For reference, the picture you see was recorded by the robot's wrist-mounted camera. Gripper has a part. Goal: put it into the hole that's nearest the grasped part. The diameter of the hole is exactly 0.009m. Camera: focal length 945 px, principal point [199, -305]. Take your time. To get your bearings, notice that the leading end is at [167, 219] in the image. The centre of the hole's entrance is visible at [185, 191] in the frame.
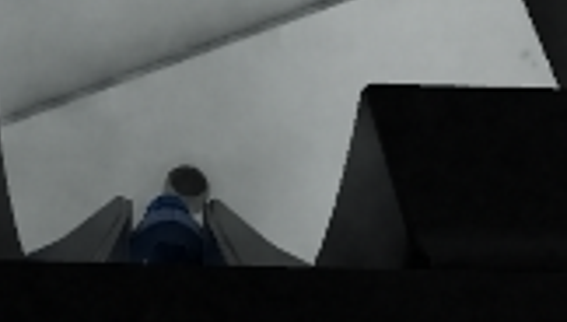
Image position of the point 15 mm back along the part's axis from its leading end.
[165, 241]
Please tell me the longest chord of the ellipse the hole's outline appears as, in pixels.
51
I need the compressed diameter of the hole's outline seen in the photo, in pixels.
46
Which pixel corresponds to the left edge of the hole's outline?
[162, 191]
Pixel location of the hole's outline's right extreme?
[208, 191]
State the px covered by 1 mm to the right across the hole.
5.1
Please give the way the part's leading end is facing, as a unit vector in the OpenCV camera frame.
[-0.02, 0.29, 0.96]
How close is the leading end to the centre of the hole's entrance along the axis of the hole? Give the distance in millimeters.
Unclear when looking along the axis: probably 14 to 35 mm. A side view would settle it.
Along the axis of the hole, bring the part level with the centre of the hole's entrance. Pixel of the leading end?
[174, 192]
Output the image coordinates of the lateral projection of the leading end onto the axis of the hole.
[179, 218]
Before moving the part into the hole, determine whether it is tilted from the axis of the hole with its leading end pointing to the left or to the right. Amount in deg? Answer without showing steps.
3.9° left
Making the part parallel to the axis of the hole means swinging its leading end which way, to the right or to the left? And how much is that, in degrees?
3.9° right
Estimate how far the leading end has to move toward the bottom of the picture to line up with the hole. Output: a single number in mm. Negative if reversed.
0
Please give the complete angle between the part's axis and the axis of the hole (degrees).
4.9
